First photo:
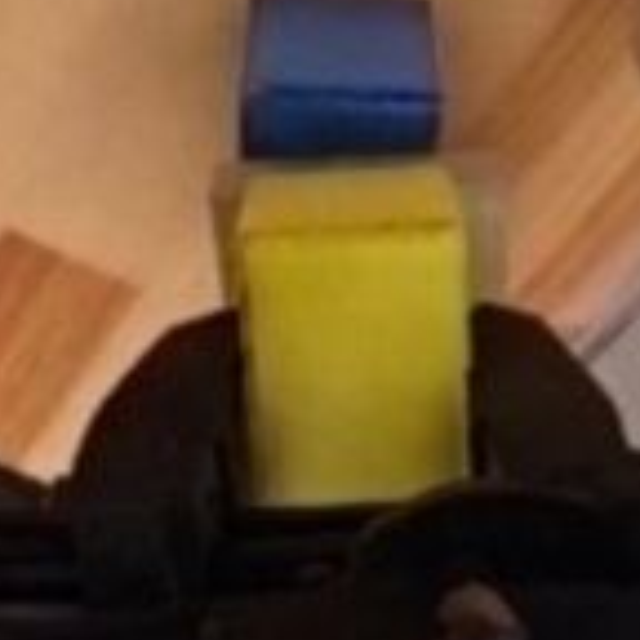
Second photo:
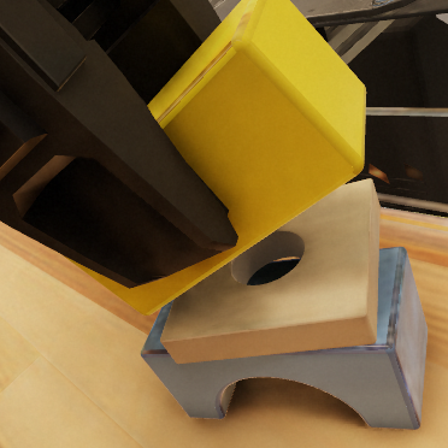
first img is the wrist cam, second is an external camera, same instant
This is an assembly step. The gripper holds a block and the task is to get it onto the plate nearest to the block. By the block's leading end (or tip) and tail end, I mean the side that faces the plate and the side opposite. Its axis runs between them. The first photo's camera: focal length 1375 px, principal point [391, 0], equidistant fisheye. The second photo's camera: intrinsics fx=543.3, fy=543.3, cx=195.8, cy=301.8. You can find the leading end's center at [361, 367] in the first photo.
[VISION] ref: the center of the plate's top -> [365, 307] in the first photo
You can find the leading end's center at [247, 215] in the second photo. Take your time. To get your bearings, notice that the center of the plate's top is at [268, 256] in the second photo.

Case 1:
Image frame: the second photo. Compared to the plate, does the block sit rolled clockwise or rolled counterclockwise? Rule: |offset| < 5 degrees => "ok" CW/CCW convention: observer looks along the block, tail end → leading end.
ok
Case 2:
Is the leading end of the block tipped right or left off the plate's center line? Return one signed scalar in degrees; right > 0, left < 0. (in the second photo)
21
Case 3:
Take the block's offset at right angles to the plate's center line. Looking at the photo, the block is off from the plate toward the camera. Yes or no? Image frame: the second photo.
Yes
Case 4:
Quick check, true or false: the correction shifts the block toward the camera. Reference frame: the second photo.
False
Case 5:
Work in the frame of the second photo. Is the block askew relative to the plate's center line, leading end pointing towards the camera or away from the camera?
Towards
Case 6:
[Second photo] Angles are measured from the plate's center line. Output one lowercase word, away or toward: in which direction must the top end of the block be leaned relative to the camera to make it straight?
toward
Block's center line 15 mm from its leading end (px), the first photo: [361, 410]
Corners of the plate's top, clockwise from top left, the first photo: [206, 196], [512, 184], [504, 401], [237, 412]
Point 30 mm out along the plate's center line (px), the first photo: [369, 456]
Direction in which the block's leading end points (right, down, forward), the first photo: [-0.02, -0.13, 0.99]
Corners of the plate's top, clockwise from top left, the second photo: [200, 218], [373, 176], [369, 314], [156, 342]
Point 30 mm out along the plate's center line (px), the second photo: [213, 143]
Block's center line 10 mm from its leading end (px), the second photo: [213, 185]
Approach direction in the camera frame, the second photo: [0.43, 0.68, 0.60]
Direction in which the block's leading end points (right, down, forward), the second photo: [0.74, 0.57, 0.37]
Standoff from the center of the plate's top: 12.5 mm
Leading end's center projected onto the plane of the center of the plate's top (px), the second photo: [268, 258]
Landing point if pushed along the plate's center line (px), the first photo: [360, 309]
